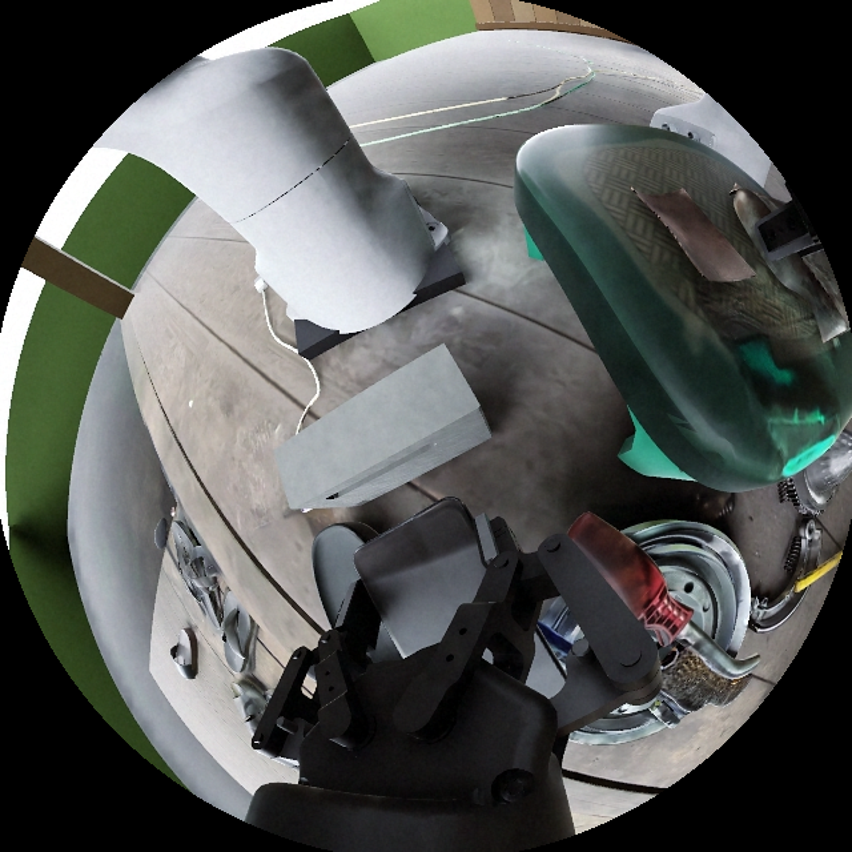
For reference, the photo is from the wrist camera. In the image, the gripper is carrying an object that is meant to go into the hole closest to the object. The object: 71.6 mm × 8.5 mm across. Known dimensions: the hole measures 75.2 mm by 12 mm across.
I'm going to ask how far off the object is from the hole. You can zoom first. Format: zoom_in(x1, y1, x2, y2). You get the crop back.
zoom_in(220, 390, 530, 700)
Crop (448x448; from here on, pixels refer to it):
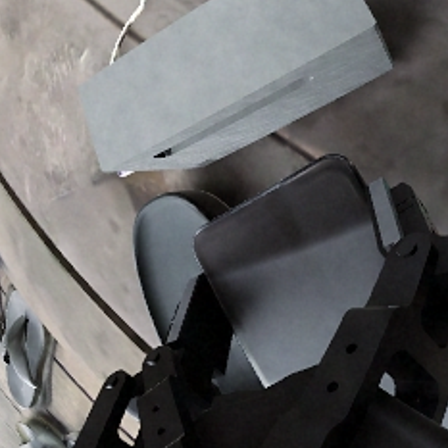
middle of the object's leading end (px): (259, 193)
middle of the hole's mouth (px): (228, 121)
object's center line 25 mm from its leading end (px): (291, 254)
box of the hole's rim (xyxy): [152, 76, 312, 158]
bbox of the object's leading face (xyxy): [193, 150, 333, 230]
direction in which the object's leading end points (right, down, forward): [-0.47, -0.78, 0.41]
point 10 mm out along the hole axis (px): (238, 144)
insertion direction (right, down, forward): [-0.42, -0.85, 0.31]
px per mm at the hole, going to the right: 2.5
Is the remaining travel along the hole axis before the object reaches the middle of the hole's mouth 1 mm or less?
no
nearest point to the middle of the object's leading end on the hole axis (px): (260, 194)
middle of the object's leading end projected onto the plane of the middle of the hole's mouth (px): (226, 117)
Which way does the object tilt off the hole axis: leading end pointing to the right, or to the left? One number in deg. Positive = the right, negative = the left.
-3
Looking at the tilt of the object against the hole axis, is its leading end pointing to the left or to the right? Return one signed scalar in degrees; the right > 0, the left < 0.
-3
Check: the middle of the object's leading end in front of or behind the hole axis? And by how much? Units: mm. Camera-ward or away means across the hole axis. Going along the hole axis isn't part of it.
Can't tell exactly from this view: somewhere between 11.0 mm in front and 3.0 mm behind. A closer look or another angle would help.
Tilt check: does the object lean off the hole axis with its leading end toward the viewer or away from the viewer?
away
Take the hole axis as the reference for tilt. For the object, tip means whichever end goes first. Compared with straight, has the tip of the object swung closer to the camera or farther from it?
farther
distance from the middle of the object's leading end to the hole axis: 7.4 mm
